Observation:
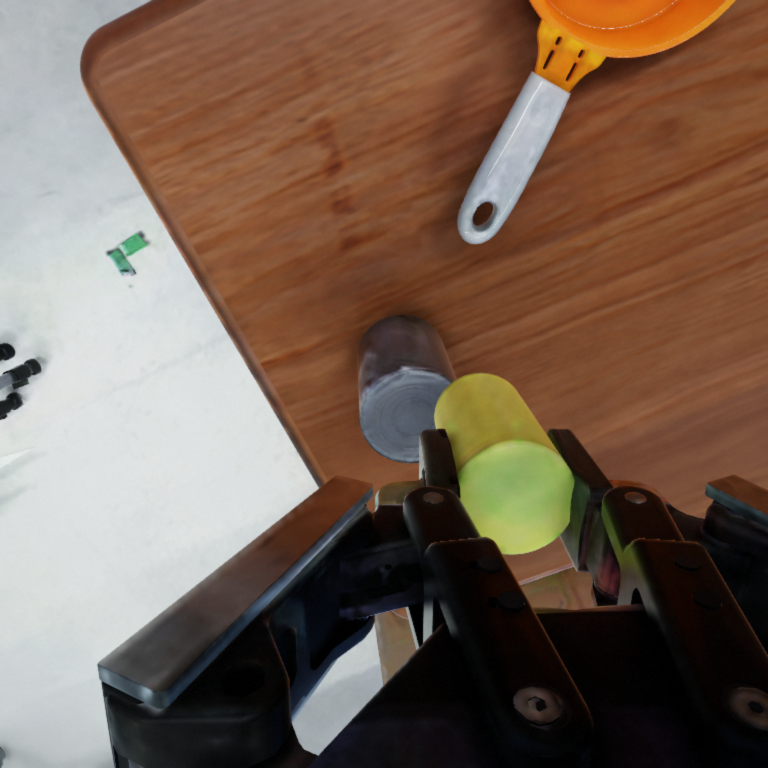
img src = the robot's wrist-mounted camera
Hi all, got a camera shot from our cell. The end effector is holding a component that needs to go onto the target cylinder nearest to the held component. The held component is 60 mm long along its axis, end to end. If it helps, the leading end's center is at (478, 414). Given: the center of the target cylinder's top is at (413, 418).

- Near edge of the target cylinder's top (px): (398, 372)
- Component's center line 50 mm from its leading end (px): (507, 481)
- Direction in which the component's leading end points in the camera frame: [0.01, -0.29, 0.96]
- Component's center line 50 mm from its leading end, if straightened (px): (517, 510)
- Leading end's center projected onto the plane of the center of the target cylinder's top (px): (460, 369)
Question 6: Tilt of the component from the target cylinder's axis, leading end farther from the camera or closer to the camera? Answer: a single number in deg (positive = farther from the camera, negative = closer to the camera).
+10
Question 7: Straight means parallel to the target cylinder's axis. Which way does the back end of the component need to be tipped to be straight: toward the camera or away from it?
The back end needs to be tipped away from the camera.
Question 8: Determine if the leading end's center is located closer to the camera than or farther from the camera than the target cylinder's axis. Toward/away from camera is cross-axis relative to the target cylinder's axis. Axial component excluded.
Closer
